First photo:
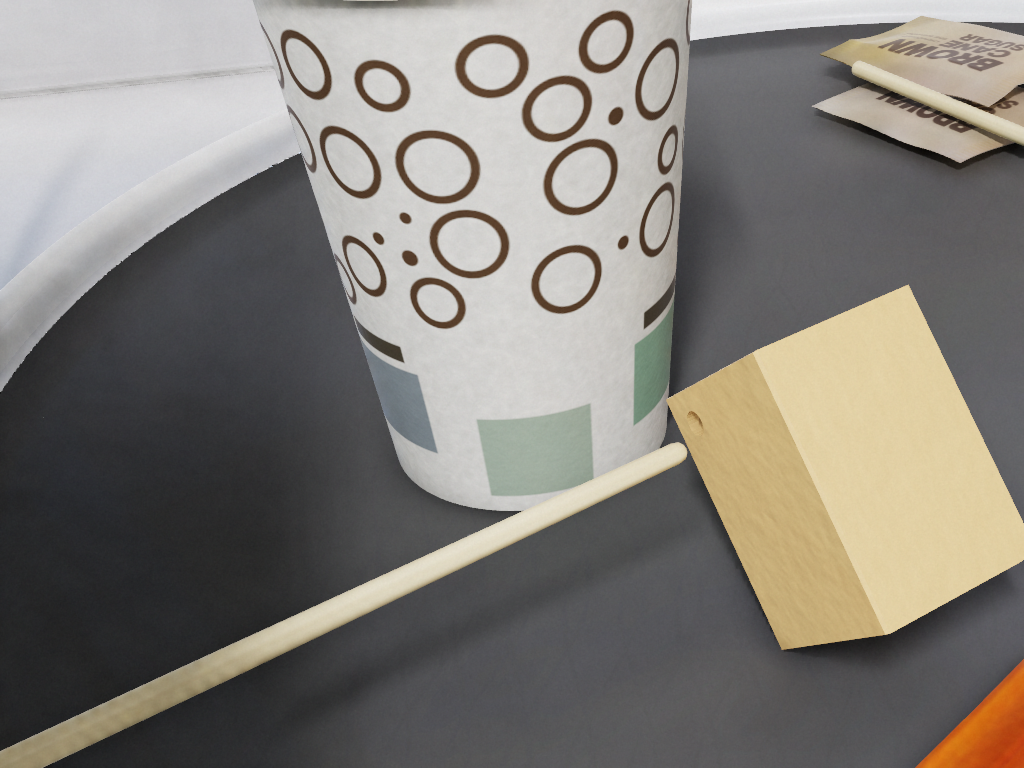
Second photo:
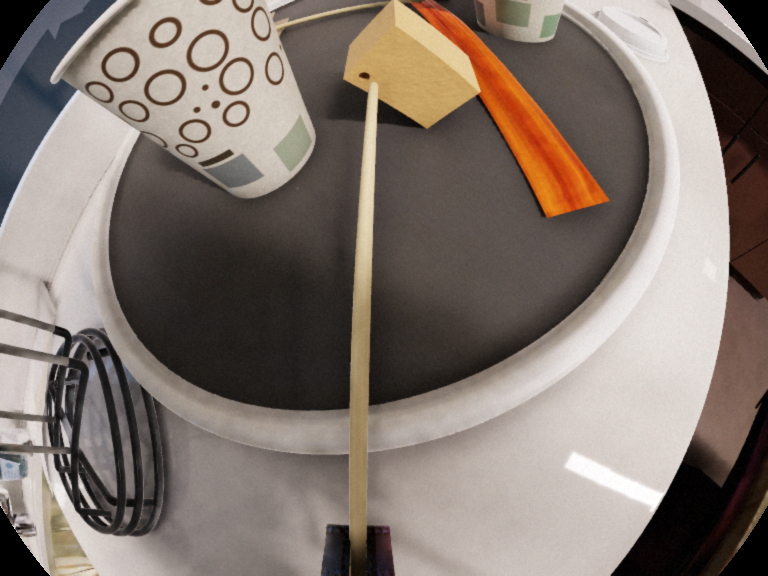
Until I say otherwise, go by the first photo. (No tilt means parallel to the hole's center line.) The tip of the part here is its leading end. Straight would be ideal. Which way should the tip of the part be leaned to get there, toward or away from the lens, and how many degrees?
Away from the lens, 2°
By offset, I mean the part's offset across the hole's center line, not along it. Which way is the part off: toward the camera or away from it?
Toward the camera, 2 mm.
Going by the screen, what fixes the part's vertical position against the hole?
Bring it higher
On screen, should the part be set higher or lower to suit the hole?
higher
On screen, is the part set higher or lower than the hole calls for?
lower
